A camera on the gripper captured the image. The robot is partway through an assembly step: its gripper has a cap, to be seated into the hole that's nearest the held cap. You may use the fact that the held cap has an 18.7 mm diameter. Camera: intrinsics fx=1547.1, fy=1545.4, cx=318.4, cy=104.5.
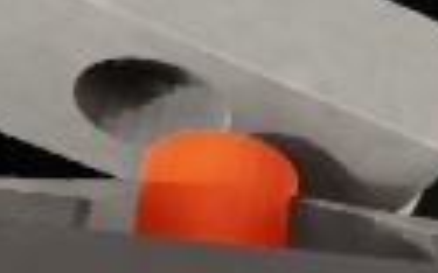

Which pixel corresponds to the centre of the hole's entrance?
(152, 106)
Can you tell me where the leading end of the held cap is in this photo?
(219, 174)
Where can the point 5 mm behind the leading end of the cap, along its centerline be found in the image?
(214, 210)
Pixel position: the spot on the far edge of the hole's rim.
(143, 148)
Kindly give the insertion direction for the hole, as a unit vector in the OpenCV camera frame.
[0.16, -0.81, 0.57]
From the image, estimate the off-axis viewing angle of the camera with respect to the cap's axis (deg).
58.1°
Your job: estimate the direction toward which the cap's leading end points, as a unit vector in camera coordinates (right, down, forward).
[0.10, -0.81, 0.57]
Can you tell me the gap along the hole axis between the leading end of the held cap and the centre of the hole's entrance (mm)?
5.7 mm
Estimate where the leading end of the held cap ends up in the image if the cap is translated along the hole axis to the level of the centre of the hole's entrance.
(229, 135)
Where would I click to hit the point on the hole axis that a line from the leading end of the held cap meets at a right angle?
(141, 145)
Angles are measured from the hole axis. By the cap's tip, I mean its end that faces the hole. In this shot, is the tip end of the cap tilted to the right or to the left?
It's tilted to the left.
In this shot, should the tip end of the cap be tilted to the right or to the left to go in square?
It should be tilted to the right.
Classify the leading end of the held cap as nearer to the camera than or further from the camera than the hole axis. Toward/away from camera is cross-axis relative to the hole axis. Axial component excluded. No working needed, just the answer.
Further
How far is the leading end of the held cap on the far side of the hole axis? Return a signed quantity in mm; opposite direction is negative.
2.0
